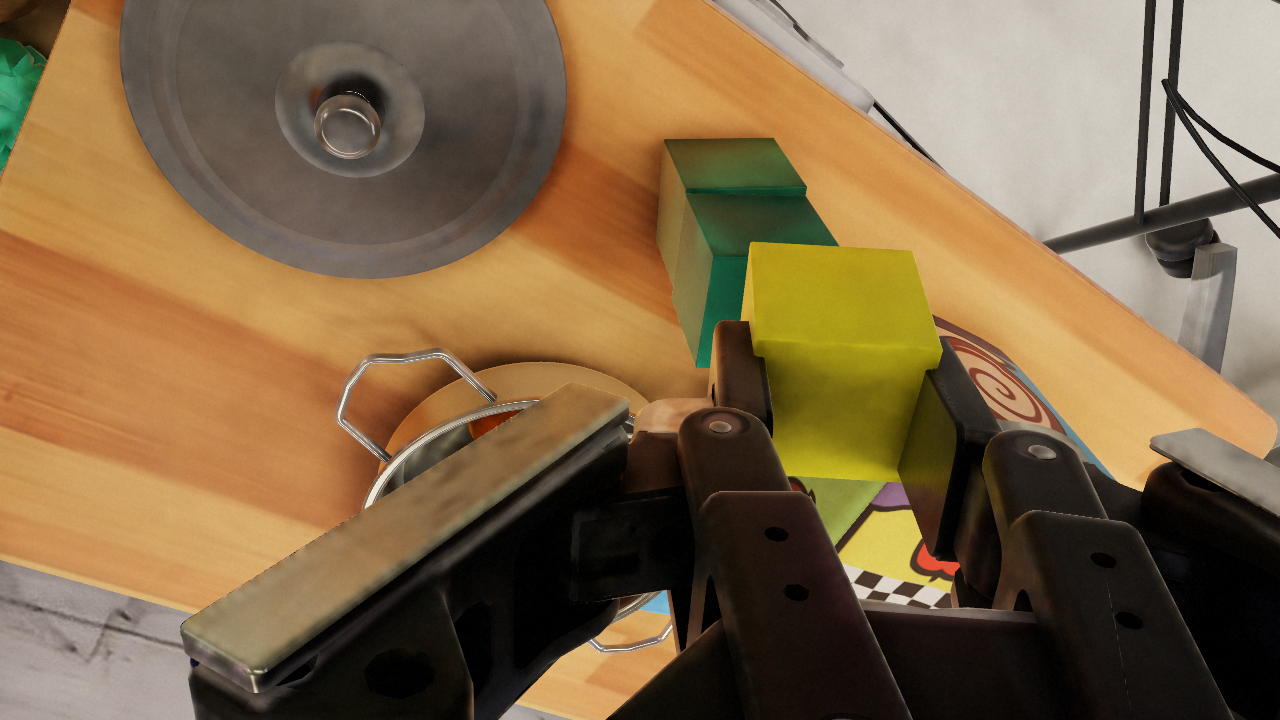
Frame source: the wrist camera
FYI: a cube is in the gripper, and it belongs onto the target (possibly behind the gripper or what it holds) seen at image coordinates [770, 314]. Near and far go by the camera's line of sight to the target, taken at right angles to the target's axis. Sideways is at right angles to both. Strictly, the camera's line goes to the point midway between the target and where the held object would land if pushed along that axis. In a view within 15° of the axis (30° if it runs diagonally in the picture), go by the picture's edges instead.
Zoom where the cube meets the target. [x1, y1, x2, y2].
[600, 0, 1110, 510]
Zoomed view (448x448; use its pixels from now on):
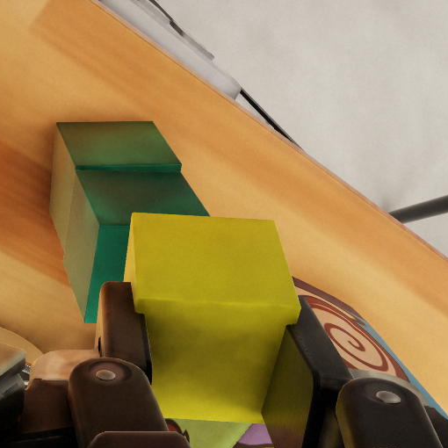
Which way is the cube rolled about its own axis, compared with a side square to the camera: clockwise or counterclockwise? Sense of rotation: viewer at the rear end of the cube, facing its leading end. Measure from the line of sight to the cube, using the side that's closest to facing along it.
Clockwise
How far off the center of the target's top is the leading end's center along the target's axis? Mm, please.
24.8 mm
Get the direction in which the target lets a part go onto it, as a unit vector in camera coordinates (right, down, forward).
[-0.16, -0.58, 0.80]
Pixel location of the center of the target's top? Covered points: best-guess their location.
[149, 276]
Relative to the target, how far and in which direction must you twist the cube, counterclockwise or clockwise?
Twist it 4° clockwise.
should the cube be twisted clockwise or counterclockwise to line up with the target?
clockwise
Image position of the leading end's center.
[192, 274]
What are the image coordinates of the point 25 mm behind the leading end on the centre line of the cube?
[204, 352]
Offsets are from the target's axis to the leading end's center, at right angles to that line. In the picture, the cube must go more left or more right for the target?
More left
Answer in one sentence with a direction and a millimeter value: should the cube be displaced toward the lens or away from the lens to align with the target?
It should be displaced 13.9 mm away from the lens.
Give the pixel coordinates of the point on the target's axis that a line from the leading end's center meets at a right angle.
[179, 336]
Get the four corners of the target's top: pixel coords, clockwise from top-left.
[99, 224], [218, 225], [193, 323], [83, 324]
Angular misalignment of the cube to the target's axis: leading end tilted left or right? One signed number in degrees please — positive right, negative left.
12
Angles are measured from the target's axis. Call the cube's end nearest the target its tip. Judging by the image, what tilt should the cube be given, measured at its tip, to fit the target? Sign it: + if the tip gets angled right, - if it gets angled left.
-12°
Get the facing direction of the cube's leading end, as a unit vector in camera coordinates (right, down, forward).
[0.06, -0.63, 0.77]
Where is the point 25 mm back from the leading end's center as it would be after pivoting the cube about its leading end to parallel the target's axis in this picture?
[233, 346]
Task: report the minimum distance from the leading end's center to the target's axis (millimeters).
16.4 mm
